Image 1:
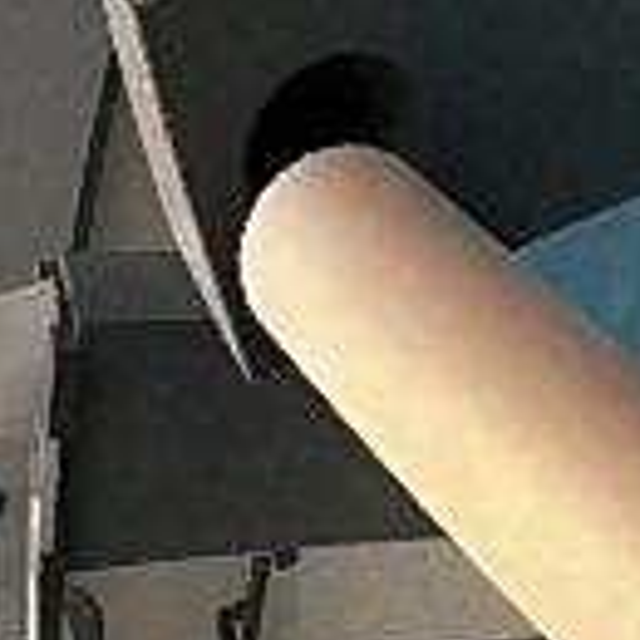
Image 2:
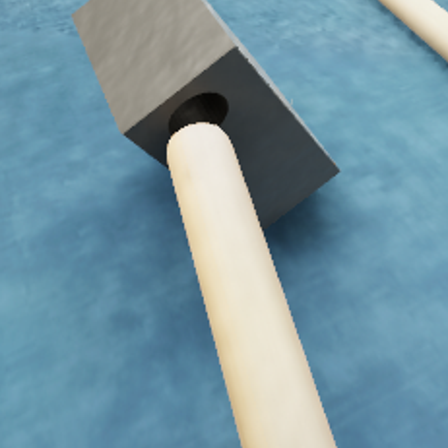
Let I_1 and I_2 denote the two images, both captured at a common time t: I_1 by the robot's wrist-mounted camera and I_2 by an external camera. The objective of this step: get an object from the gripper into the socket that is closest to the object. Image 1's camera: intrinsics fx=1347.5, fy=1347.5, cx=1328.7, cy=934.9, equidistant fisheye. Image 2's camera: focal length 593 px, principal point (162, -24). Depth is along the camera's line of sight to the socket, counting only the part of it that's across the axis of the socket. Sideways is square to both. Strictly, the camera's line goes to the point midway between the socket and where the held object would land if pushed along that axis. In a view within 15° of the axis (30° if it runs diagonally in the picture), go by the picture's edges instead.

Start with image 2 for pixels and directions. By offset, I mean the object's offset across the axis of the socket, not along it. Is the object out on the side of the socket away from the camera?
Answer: No
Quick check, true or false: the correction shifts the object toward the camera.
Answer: False
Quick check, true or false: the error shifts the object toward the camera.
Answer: True
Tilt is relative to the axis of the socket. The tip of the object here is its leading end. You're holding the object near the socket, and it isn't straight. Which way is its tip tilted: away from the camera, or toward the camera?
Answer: toward
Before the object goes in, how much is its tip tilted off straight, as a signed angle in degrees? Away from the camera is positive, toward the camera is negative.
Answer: -10°
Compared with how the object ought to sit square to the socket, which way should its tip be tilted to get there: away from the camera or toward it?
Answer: Away from the camera
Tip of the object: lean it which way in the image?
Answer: Left
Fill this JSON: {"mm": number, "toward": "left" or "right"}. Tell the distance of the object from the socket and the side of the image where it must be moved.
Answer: {"mm": 3, "toward": "right"}
